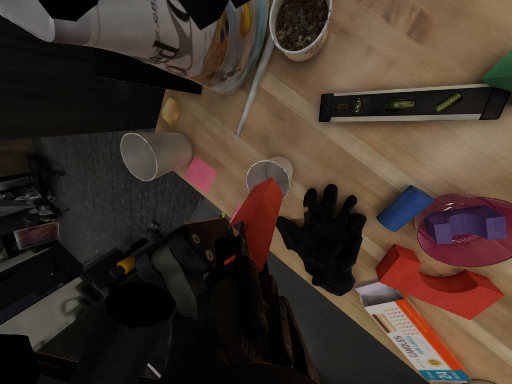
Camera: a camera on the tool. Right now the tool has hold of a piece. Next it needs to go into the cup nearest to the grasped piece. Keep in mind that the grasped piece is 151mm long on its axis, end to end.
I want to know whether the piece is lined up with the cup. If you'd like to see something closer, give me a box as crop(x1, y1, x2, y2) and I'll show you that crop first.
crop(200, 130, 330, 260)
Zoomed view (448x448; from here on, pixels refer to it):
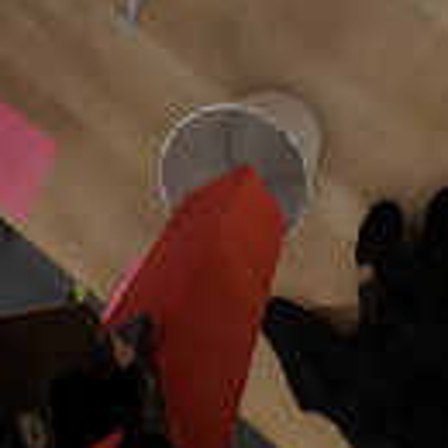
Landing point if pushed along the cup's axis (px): [245, 196]
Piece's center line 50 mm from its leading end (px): [212, 261]
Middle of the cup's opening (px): [230, 183]
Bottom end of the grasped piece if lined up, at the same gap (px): [220, 194]
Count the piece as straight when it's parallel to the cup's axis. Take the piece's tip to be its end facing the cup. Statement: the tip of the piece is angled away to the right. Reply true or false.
false
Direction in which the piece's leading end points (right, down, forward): [0.25, -0.44, 0.86]
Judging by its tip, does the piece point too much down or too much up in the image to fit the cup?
up
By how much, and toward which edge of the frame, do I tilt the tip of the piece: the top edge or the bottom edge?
4° toward the bottom edge
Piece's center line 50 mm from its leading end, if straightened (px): [198, 252]
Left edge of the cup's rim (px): [161, 174]
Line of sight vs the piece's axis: 28 degrees
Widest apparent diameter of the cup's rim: 151 px
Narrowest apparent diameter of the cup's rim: 134 px
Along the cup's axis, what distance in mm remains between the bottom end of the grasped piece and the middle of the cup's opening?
Can't tell exactly at this size: about 6 to 37 mm. A closer look would help.
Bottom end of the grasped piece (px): [236, 208]
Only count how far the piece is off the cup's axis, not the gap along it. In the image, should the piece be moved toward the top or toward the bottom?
Top
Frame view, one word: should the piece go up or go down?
up
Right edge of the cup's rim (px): [306, 193]
